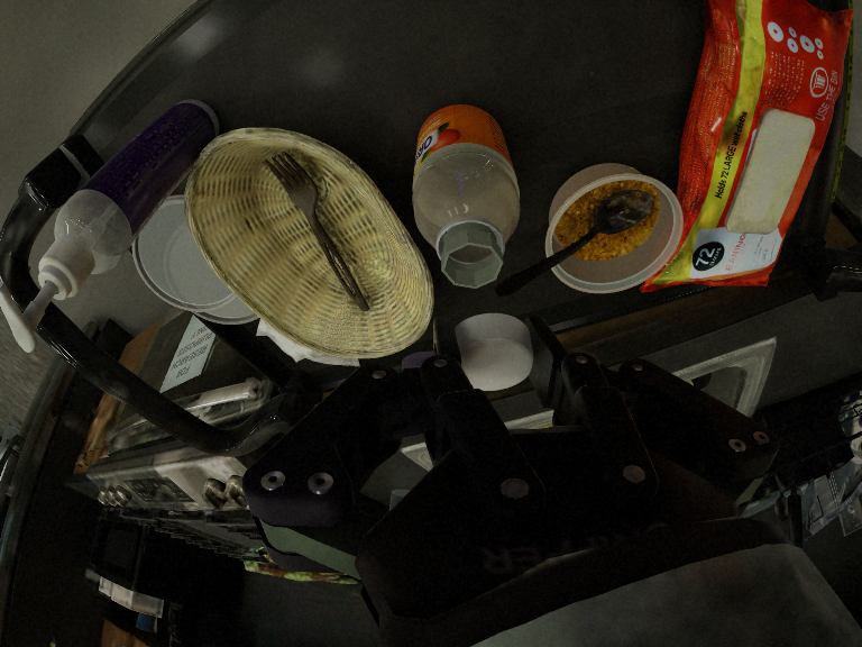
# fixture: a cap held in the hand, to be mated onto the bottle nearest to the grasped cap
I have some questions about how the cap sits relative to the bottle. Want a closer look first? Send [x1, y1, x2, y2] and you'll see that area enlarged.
[380, 240, 570, 430]
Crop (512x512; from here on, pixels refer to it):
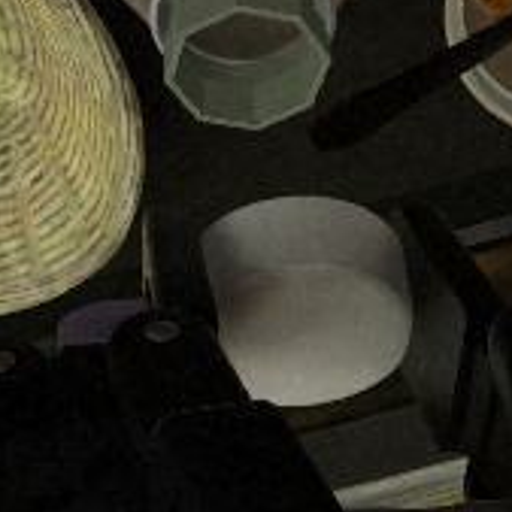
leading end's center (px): (293, 272)
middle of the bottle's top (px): (248, 71)
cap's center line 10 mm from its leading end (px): (298, 324)
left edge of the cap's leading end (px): (182, 282)
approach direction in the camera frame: [0.00, -0.75, 0.66]
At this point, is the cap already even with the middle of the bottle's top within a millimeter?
no
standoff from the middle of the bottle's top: 38 mm
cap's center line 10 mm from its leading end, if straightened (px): (299, 325)
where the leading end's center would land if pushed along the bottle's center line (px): (273, 100)
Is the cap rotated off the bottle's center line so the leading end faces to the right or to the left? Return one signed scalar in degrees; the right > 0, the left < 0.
1
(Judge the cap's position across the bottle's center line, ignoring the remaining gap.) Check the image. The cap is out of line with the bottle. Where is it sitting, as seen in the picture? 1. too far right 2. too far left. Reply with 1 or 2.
1
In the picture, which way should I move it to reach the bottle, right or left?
left
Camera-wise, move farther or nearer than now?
Nearer
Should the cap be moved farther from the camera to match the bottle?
No
